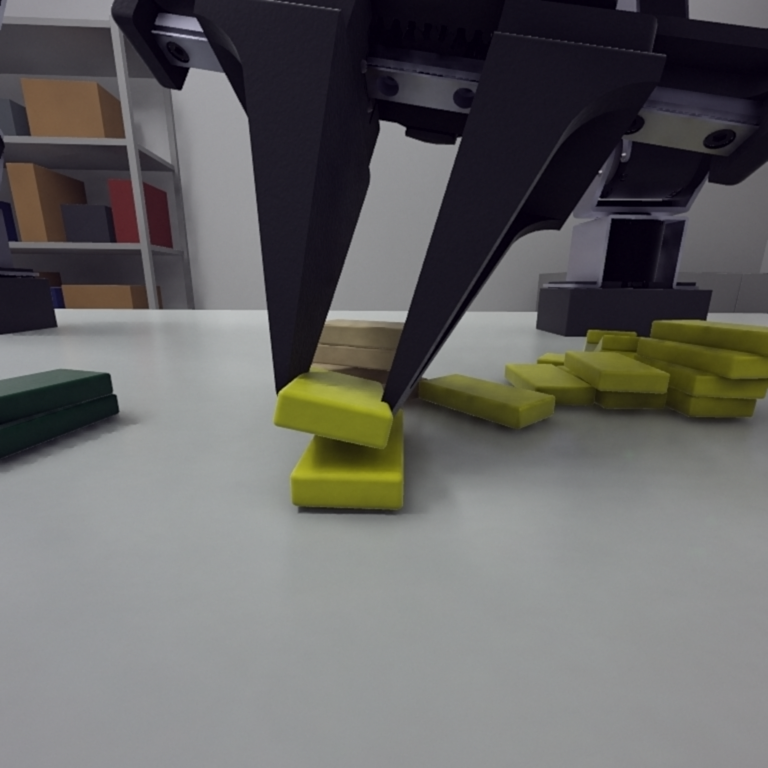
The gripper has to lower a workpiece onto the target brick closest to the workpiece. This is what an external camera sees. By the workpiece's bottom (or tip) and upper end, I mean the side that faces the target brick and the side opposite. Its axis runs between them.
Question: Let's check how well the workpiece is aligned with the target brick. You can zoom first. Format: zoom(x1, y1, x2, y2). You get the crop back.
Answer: zoom(170, 300, 440, 570)
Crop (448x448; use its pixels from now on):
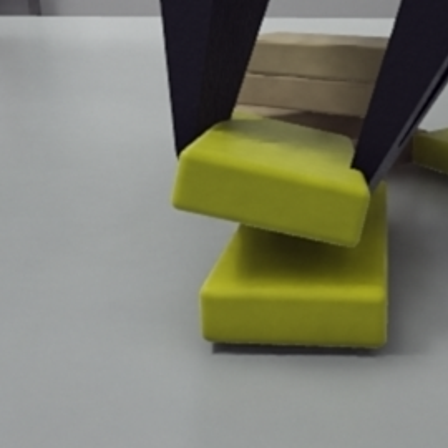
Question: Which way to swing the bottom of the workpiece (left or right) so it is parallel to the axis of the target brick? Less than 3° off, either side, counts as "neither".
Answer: right
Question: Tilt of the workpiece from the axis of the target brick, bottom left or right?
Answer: left
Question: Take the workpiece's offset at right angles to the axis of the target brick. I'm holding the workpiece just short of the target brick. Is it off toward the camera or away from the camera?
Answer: It's off away from the camera.
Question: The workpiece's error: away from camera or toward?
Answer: Away from the camera.
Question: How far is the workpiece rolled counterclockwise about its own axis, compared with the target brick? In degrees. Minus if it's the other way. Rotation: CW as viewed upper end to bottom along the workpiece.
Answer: 7
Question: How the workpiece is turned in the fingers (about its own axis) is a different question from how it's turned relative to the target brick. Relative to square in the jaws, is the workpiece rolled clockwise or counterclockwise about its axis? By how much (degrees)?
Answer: counterclockwise, 12°
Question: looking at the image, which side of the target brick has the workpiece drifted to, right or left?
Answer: left
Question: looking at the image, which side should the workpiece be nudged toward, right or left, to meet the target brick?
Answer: right
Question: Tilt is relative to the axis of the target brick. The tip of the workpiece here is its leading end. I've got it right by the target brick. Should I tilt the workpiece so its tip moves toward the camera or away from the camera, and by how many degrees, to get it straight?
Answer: Tip away from the camera, 5°
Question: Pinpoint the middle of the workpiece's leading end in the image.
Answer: [275, 188]
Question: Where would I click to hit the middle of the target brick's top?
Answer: [310, 221]
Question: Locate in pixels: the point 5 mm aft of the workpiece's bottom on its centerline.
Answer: [283, 154]
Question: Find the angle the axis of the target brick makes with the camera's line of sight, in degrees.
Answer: 69°
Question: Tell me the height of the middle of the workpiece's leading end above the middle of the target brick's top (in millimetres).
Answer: 4.6 mm
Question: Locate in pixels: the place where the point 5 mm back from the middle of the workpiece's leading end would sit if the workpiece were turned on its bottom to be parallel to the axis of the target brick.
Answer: [274, 154]
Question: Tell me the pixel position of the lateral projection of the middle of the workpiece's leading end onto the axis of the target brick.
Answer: [309, 190]
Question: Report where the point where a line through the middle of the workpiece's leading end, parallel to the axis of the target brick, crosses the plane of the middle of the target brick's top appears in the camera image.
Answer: [276, 219]
